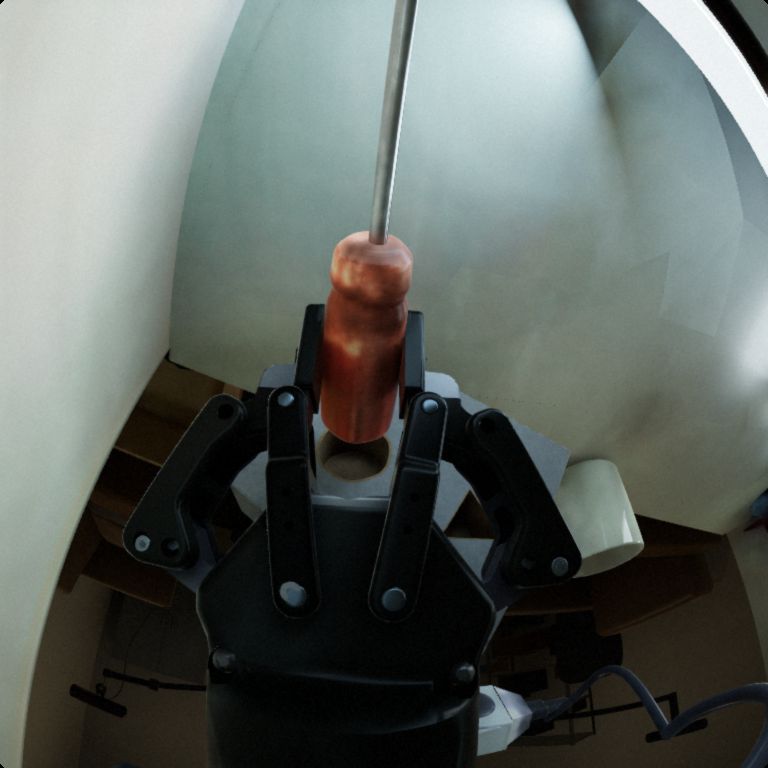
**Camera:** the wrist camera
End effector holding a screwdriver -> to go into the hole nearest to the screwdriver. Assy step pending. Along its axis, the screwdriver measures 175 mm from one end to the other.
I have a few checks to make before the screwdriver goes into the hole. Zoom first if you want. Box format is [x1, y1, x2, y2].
[150, 110, 520, 480]
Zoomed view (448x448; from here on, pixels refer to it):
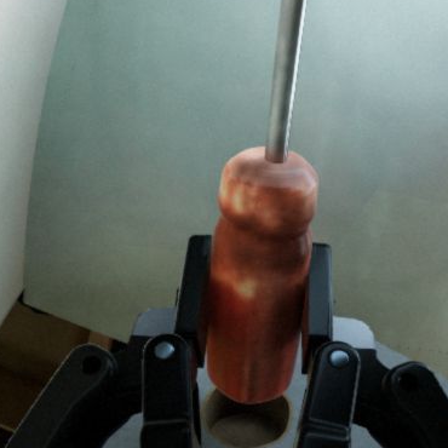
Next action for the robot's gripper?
It's lined up and straight, so guide it straight in.
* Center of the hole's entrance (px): (247, 411)
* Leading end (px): (250, 374)
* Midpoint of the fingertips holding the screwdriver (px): (259, 255)
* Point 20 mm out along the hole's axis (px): (249, 381)
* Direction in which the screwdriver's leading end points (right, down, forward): [-0.11, 0.70, 0.70]
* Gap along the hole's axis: 24 mm
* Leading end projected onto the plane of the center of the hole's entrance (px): (247, 411)
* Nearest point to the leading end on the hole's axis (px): (250, 374)
